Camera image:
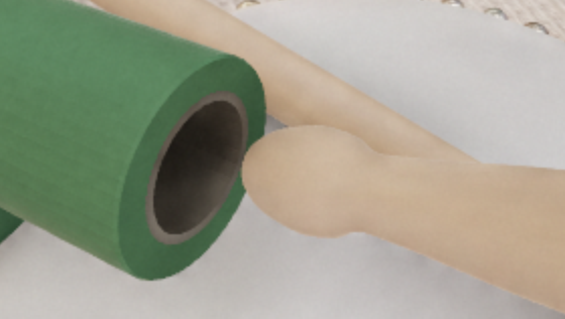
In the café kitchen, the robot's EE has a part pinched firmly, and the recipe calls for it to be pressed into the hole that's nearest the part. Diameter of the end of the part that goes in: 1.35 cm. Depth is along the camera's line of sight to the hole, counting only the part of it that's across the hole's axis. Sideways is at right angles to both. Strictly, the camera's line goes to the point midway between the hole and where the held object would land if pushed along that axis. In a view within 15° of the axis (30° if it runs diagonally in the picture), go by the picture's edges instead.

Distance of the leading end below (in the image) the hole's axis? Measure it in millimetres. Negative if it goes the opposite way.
-2.7
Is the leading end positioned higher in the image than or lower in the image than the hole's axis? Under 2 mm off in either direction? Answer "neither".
higher
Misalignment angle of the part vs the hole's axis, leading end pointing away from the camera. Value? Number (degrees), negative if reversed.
10
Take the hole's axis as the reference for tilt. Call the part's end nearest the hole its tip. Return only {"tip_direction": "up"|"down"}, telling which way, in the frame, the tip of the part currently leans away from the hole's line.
{"tip_direction": "down"}
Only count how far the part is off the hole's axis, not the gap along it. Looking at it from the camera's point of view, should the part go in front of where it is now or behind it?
front
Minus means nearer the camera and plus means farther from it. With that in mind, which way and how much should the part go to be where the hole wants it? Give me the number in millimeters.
-1.7 mm
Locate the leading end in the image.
(252, 164)
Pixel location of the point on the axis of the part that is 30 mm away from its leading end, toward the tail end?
(458, 213)
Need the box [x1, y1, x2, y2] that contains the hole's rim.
[153, 100, 242, 234]
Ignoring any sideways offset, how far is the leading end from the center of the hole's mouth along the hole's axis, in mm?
6.0 mm
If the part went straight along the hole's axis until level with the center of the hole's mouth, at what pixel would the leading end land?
(216, 149)
